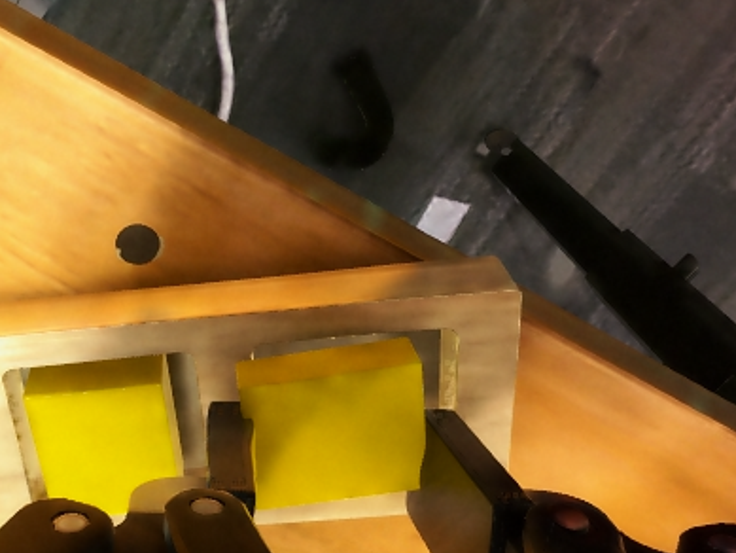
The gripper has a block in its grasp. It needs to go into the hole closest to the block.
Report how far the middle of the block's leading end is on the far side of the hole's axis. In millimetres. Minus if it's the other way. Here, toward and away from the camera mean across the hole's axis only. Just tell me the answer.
-10
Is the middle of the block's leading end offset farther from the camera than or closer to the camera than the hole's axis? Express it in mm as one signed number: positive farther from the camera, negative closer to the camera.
-10
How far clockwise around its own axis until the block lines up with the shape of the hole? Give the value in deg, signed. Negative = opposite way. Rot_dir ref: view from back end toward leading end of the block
3.5
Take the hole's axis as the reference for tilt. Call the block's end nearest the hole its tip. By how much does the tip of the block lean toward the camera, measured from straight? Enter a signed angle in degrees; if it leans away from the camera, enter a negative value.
-4.9°
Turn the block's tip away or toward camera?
toward
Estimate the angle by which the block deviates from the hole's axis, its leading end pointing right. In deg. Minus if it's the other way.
-1.8
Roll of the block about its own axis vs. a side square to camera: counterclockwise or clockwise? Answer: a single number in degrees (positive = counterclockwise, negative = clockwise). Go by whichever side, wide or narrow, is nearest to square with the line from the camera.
-7.9
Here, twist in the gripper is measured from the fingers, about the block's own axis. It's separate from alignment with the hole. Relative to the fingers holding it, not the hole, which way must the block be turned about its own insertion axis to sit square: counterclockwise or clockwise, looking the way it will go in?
Clockwise
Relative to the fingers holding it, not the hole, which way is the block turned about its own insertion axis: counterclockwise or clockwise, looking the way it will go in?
Counterclockwise
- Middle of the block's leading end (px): (326, 410)
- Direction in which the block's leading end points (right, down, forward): [0.03, -0.36, 0.93]
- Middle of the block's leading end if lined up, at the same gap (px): (363, 445)
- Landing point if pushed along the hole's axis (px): (320, 381)
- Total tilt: 5.3 degrees
